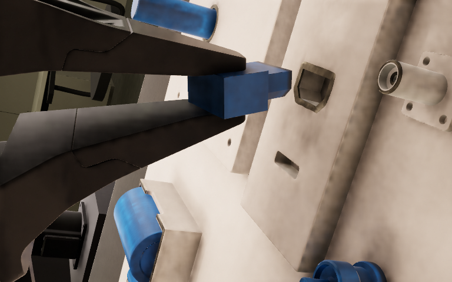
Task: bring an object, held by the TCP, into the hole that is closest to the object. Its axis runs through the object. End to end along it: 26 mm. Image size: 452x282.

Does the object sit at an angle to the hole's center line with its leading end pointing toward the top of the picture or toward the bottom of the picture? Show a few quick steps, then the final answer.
Leading end at x=273, y=79
20 mm back along its center line: x=220, y=88
If it were straight, that would be at x=216, y=65
The difference has a component of 20.9 px toward the bottom of the picture
At about 3.35 px/mm, that's 20.9 / 3.35 = 6.2 mm
Its rear end leans asin(6.2 / 20) = 18° that way, so its leading end points toward the top of the picture
Final answer: up
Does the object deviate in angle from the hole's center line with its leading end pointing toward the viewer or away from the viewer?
away
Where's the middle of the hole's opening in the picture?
x=311, y=88
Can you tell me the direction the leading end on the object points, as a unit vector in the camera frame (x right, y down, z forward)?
[0.84, -0.19, 0.51]
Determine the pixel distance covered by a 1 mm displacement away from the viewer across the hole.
1.6
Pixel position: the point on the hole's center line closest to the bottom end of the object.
x=273, y=78
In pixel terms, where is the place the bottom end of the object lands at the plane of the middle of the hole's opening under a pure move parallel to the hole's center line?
x=312, y=88
